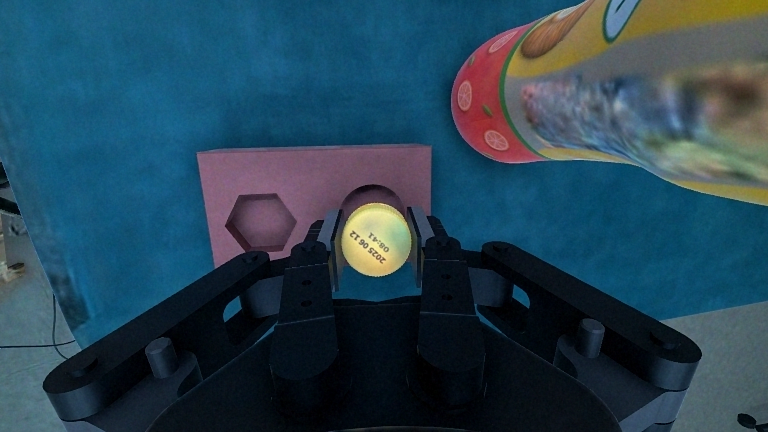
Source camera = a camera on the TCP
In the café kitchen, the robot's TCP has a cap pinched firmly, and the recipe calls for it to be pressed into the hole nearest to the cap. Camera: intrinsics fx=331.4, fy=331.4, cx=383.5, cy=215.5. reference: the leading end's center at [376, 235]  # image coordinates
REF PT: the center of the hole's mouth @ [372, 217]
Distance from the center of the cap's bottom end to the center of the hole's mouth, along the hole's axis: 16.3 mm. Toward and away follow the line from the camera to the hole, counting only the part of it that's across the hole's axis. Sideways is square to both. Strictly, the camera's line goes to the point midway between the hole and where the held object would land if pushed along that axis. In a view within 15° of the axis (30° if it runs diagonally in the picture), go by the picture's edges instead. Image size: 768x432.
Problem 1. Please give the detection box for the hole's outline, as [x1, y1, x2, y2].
[338, 184, 405, 249]

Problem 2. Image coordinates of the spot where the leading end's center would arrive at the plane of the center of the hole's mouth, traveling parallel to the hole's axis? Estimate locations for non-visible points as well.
[372, 225]

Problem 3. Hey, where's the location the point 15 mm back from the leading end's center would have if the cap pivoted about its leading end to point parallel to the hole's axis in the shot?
[380, 245]

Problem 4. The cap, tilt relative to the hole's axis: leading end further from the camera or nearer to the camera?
further

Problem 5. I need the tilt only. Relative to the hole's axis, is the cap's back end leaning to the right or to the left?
left

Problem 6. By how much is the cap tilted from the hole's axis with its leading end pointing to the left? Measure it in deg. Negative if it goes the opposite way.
-4

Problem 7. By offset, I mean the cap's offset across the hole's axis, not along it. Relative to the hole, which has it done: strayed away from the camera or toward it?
away

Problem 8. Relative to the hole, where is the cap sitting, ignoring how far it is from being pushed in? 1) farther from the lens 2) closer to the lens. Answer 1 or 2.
1

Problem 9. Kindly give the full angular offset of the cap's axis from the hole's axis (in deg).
9°
